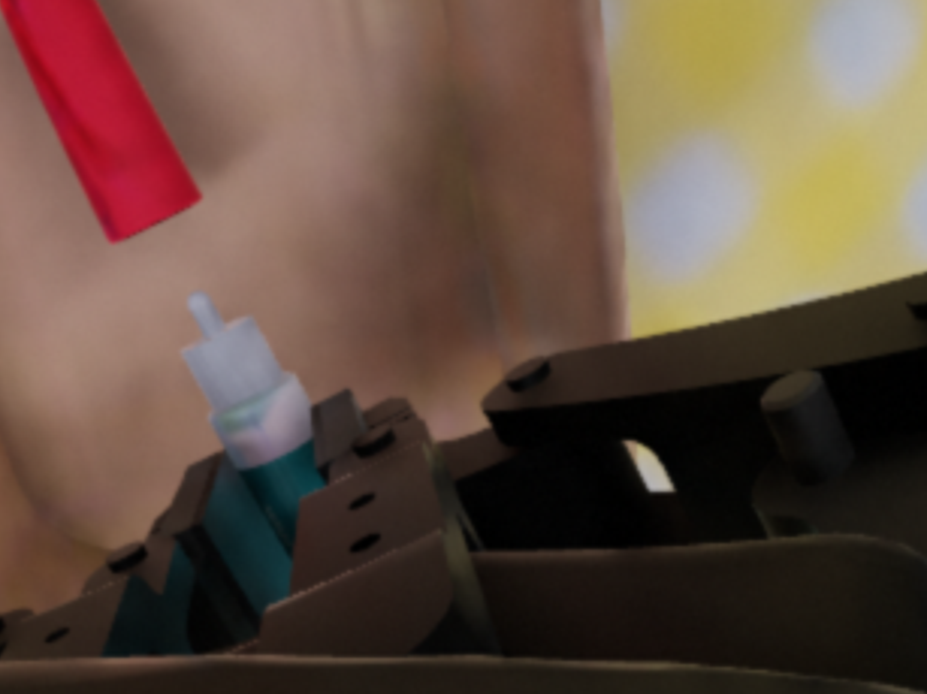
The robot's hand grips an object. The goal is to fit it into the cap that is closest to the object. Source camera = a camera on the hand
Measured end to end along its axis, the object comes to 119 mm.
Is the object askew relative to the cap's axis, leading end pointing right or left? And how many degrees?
0°
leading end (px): [193, 291]
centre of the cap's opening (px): [157, 222]
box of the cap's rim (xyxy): [118, 201, 196, 242]
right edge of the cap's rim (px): [197, 201]
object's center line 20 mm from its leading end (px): [255, 404]
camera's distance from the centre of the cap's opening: 15.0 cm
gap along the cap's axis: 12.0 mm
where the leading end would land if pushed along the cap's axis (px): [156, 222]
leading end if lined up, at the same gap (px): [194, 291]
